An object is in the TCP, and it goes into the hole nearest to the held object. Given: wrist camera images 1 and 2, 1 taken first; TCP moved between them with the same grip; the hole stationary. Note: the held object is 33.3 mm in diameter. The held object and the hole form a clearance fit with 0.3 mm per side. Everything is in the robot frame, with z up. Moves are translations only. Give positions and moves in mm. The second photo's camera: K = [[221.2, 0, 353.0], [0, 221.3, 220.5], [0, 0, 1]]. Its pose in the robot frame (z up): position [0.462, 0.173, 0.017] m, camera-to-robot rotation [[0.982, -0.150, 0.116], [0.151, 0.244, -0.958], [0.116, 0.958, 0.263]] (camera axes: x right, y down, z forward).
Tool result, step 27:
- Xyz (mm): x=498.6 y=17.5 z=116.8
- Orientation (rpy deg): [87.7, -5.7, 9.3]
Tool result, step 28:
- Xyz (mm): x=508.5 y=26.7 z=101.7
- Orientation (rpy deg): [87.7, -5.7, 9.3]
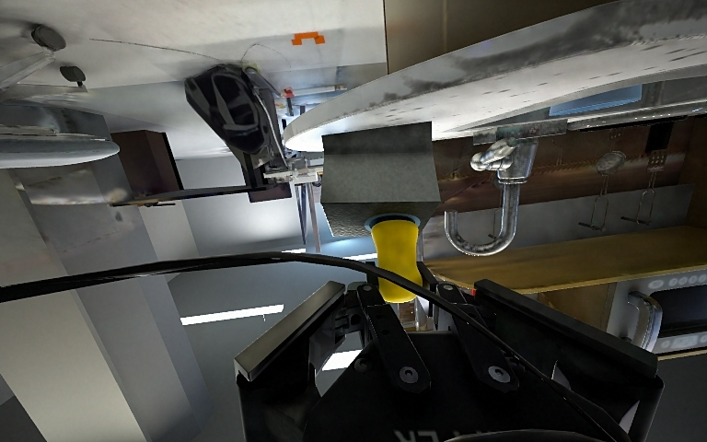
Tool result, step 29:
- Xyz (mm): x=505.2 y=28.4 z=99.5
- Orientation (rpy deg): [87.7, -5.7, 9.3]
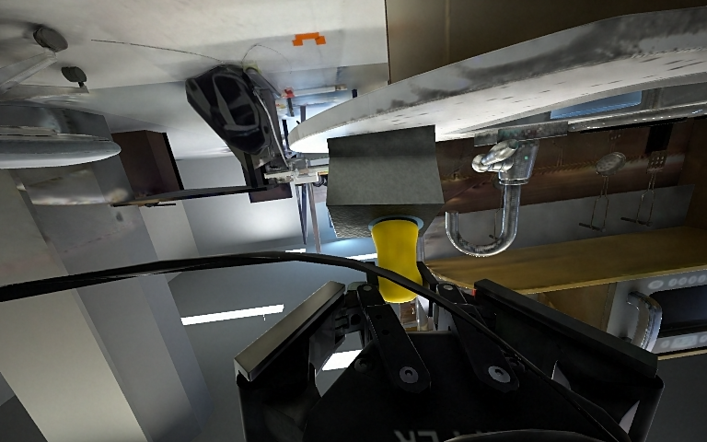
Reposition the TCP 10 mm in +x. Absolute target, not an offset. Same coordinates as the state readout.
x=515.2 y=28.4 z=99.5
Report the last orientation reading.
[87.7, -5.7, 9.3]
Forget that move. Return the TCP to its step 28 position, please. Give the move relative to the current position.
x=3.3 y=-1.7 z=2.2
